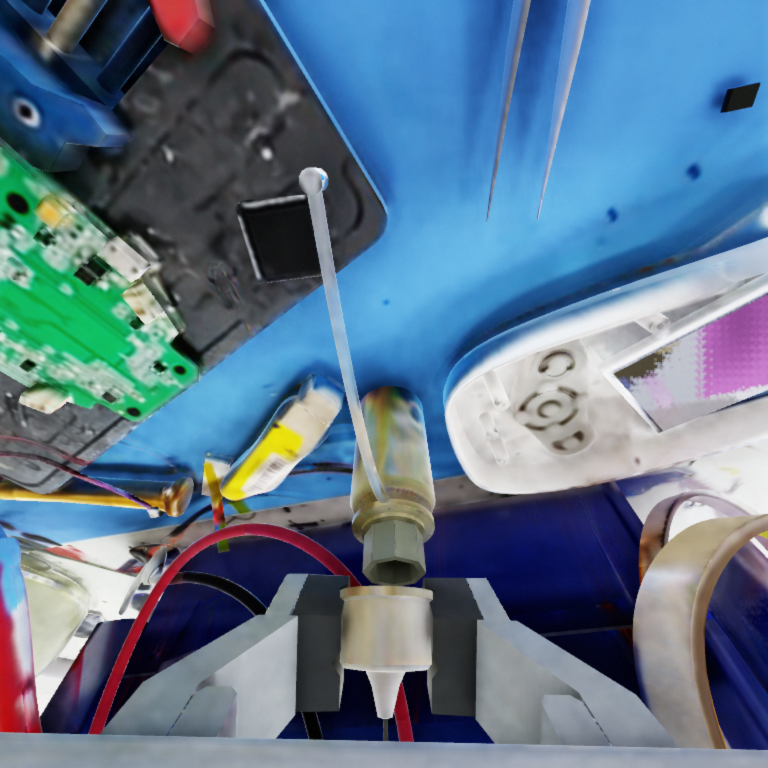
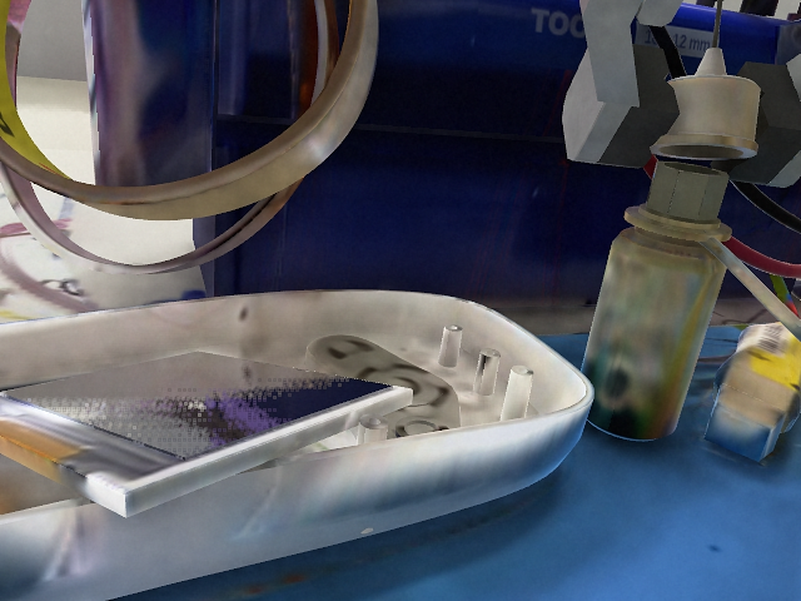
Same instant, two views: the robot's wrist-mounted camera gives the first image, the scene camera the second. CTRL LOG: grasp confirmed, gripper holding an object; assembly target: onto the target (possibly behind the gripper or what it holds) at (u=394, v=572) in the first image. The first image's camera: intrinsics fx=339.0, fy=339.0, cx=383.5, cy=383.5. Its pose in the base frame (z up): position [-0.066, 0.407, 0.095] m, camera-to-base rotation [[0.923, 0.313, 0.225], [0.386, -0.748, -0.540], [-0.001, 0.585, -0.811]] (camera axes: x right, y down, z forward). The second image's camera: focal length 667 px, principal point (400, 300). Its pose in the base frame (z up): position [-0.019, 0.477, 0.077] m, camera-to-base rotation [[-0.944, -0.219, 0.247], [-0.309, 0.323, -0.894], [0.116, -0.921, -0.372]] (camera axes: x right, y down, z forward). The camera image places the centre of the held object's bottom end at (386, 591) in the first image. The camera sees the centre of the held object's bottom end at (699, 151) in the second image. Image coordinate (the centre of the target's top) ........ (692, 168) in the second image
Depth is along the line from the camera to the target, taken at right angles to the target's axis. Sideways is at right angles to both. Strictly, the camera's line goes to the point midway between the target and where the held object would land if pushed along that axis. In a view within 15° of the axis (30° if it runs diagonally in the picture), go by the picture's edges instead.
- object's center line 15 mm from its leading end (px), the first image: (385, 685)
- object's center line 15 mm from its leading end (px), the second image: (711, 72)
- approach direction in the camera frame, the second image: [-0.12, 0.92, 0.37]
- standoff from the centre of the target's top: 3.0 mm
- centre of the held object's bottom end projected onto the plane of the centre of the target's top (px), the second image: (695, 167)
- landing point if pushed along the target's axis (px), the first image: (386, 577)
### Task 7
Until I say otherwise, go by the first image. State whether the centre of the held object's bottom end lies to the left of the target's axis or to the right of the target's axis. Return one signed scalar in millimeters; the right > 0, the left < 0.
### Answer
-1.8
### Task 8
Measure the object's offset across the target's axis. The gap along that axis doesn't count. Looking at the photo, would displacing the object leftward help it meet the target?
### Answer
No
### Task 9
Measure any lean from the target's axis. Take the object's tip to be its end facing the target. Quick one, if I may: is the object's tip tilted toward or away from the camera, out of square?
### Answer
Toward
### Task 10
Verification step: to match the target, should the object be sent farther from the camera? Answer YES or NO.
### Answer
NO
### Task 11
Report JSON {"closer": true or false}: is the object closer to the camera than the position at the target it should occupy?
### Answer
{"closer": false}
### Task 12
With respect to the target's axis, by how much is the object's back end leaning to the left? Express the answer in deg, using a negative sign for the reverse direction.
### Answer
1
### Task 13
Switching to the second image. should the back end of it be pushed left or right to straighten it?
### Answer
right
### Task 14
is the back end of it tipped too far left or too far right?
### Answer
left
